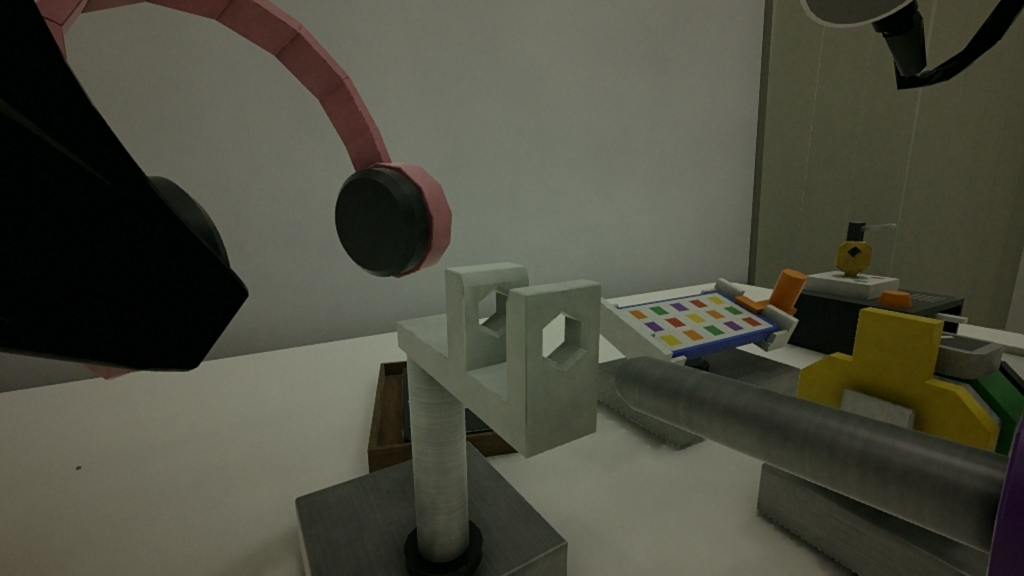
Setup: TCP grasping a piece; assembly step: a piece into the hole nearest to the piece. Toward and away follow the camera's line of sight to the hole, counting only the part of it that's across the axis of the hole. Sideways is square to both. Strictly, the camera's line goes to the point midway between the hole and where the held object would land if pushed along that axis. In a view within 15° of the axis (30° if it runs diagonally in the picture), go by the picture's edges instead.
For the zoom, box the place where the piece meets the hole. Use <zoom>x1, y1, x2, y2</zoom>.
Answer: <zoom>370, 96, 850, 576</zoom>
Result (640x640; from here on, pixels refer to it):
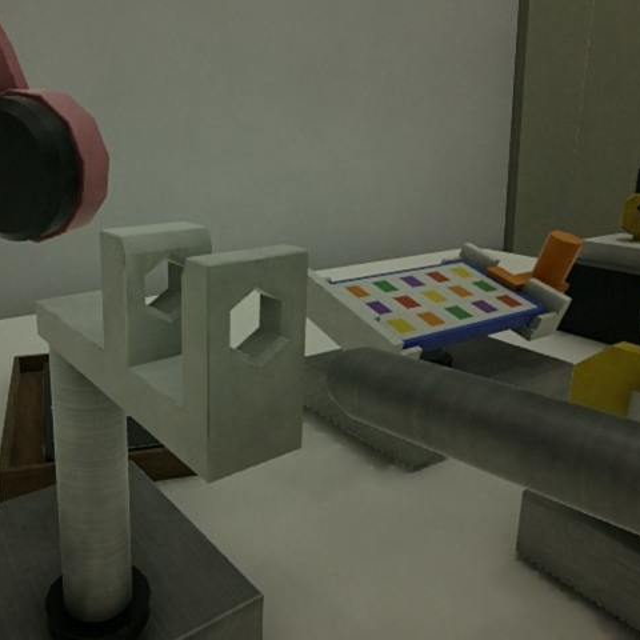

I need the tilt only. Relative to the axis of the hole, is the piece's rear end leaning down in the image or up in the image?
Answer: up

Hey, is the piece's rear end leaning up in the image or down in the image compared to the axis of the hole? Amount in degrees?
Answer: up, 4°

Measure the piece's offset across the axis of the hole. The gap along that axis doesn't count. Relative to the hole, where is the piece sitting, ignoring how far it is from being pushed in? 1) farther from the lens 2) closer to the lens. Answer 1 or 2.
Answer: 2

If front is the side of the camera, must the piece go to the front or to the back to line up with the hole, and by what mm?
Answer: To the back, 2.9 mm.

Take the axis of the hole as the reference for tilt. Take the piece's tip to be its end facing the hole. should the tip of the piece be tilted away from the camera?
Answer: yes

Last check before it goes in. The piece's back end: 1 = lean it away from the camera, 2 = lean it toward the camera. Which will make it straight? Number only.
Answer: 2

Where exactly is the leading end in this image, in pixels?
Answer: [341, 374]

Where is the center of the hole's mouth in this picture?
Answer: [260, 325]

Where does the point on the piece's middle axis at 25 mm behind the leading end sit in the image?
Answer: [598, 462]

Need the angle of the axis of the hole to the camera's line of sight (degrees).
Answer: 43°

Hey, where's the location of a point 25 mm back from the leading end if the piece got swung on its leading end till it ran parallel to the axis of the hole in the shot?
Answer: [585, 484]

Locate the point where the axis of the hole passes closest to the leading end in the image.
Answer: [361, 368]

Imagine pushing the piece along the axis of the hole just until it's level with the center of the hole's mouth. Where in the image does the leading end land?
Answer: [241, 329]
